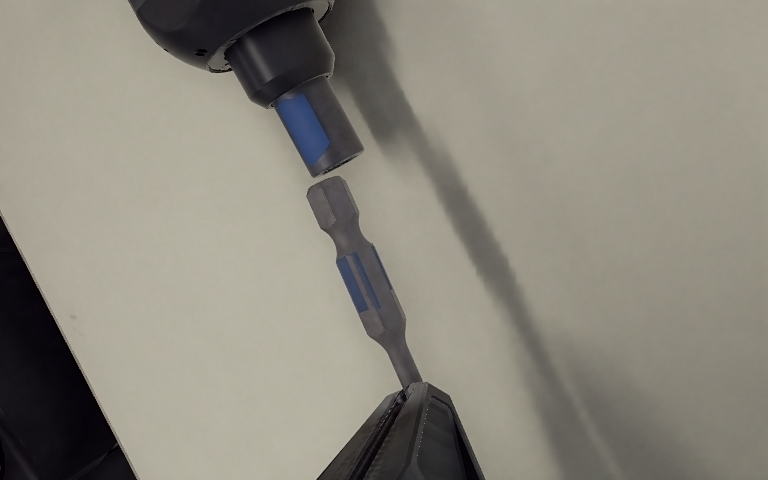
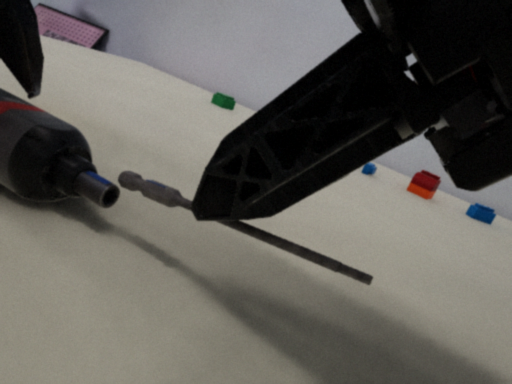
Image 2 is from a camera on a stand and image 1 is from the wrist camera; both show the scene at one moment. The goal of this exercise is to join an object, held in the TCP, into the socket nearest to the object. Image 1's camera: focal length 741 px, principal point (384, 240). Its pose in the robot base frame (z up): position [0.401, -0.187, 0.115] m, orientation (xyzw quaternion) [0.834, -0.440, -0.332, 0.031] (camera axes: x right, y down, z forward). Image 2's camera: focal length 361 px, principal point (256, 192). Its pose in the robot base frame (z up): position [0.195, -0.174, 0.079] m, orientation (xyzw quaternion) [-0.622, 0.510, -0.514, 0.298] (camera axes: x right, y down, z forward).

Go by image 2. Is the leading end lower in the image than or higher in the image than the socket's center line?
Higher

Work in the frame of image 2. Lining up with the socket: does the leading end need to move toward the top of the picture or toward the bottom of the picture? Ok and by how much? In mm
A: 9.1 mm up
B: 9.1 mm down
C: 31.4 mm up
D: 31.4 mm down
B

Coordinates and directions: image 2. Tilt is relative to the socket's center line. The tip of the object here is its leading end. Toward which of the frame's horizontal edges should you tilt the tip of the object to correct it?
Toward the top edge

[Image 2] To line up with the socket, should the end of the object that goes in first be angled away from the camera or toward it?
toward
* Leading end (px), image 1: (323, 182)
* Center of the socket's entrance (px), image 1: (339, 165)
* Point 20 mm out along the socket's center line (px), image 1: (394, 266)
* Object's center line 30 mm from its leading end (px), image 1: (398, 353)
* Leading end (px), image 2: (123, 177)
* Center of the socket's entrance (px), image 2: (110, 197)
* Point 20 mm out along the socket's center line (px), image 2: (148, 219)
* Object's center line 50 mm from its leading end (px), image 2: (230, 222)
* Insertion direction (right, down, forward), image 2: [-0.85, -0.42, 0.31]
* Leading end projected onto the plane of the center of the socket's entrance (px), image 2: (120, 176)
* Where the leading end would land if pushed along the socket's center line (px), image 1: (318, 173)

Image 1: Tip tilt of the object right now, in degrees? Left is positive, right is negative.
-4.6°
